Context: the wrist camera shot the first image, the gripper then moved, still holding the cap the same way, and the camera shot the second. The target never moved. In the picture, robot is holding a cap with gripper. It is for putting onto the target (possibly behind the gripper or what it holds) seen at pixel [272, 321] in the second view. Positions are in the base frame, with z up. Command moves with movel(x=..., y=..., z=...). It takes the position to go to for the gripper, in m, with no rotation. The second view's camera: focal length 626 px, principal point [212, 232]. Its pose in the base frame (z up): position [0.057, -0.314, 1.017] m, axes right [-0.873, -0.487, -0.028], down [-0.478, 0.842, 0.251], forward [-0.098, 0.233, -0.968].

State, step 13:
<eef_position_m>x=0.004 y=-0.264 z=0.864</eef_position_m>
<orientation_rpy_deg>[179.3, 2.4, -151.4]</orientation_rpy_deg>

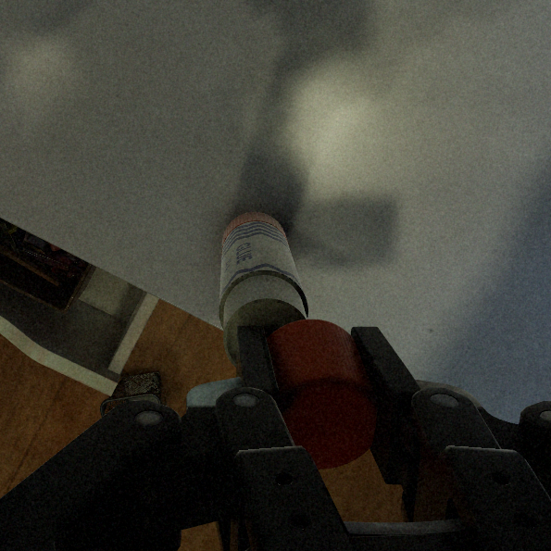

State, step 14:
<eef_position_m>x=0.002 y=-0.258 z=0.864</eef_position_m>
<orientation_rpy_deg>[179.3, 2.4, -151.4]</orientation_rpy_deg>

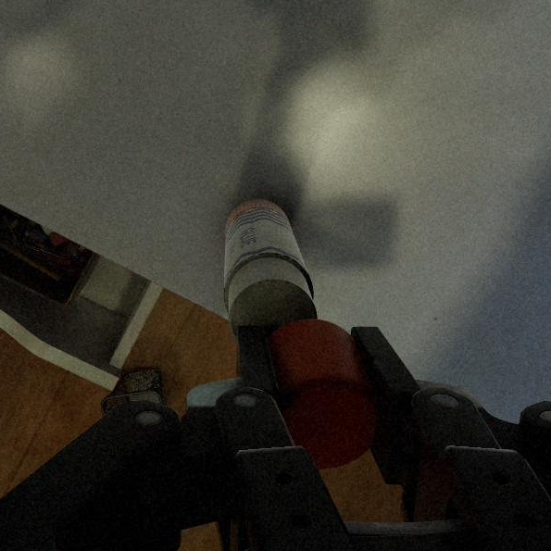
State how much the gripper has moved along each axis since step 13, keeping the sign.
x=-0.002 y=0.006 z=0.000
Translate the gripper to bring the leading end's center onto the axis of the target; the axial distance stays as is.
movel(x=0.015, y=-0.262, z=0.864)
